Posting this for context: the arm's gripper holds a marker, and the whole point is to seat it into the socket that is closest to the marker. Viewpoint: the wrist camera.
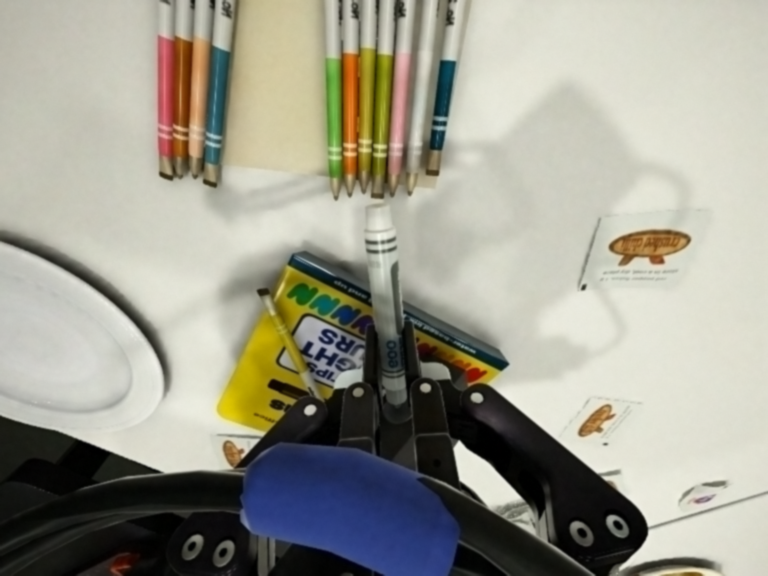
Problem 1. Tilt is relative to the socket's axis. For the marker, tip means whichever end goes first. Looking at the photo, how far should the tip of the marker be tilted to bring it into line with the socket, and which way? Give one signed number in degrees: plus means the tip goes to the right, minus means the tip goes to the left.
7°

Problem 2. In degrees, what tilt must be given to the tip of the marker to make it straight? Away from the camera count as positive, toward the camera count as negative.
+7°

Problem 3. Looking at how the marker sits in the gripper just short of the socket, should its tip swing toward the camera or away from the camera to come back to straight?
Its tip should swing 7° away from the camera.
